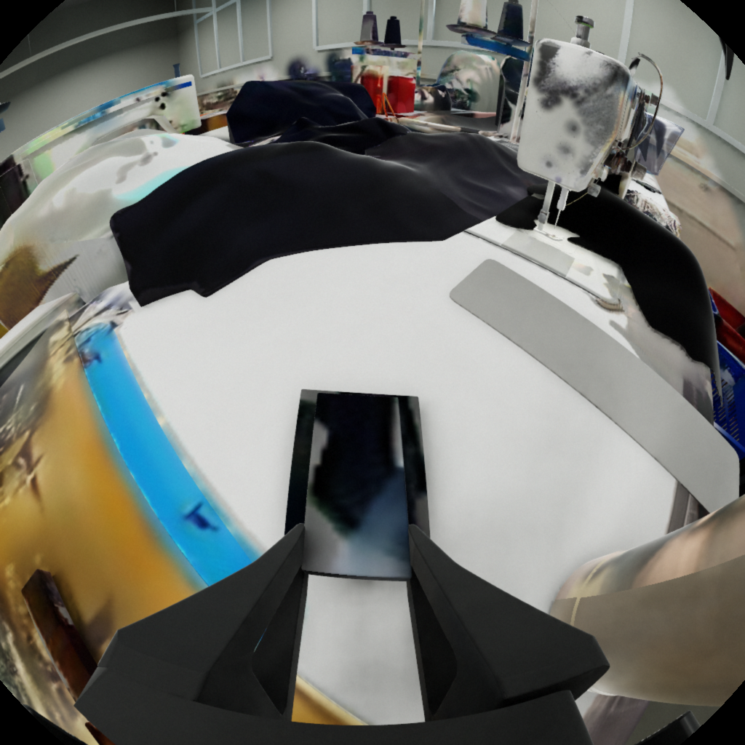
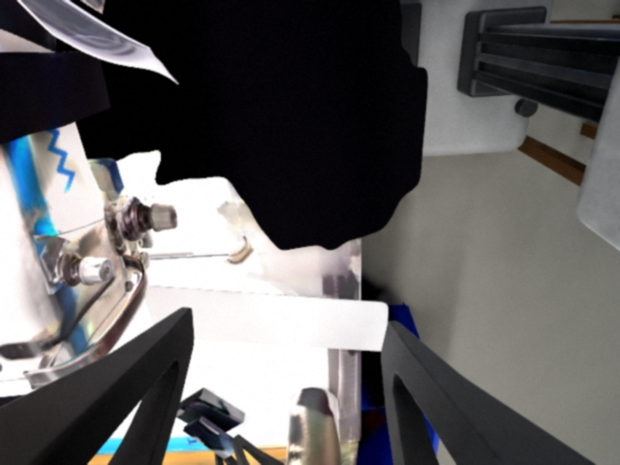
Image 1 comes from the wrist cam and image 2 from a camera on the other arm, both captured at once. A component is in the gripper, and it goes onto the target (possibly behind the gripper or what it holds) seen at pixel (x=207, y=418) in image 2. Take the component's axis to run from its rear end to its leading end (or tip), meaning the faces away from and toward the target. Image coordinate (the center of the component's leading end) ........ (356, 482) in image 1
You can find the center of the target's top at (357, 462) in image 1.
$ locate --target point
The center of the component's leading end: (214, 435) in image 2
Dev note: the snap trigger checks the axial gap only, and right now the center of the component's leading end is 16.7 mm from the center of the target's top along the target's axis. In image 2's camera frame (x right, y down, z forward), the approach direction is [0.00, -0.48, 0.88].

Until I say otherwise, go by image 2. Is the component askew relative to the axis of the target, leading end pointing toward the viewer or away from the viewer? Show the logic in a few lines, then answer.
If it were straight, the component would be seen about 57° from end-on
It's seen about 54° from end-on
Its rear end leans 57 - 54 = 3° toward the viewer, so its leading end points away from the viewer
Answer: Away

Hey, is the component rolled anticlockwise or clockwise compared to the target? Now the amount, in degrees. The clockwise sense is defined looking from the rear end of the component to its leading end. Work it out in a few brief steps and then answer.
Across its leading end, its midline runs from (192, 420) to (234, 449)
Matched to the target, that would run from (193, 419) to (234, 449)
So it's rolled about 1° anticlockwise
Answer: 1° anticlockwise

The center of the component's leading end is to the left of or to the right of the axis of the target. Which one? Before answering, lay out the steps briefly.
Leading end at (214, 435), target at (207, 418)
Gap along the axis ≈ 16.7 mm
Pushed straight on, it lands at (216, 423)
Its miss has a component of 9.8 px to the right
Scale that way ≈ 0.74 px/mm
Offset = 9.8 / 0.74 = 13.2 mm
Answer: Right

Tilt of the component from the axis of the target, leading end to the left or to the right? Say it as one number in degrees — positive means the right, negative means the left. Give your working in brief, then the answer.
Leading end at (214, 435)
10 mm back along its center line: (211, 441)
If it were straight, that would be at (212, 442)
The difference has a component of 0.6 px to the left
At about 0.77 px/mm, that's 0.6 / 0.77 = 0.8 mm
Its rear end leans asin(0.8 / 10) = 5° that way, so its leading end points to the right
Answer: 5

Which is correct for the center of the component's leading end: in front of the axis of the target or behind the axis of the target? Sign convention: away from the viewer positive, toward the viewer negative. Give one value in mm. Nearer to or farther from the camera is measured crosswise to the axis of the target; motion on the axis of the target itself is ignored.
7.2

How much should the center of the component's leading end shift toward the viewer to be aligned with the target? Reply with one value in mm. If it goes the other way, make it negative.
7.2
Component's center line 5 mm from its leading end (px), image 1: (356, 476)
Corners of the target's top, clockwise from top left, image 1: (301, 389), (419, 390), (430, 550), (280, 546)
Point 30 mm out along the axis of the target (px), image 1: (355, 429)
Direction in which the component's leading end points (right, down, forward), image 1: [-0.03, 0.70, 0.72]
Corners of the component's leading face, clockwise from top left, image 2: (184, 425), (200, 414), (242, 444), (226, 455)
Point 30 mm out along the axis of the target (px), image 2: (202, 439)
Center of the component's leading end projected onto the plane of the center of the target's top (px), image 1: (358, 495)

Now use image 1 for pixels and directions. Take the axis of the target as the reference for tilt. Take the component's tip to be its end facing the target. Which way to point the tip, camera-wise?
Away from the camera.

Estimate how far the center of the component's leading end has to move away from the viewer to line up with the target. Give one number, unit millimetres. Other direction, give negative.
15.1

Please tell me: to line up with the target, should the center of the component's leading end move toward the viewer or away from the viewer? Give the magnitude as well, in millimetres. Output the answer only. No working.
15.1 mm away
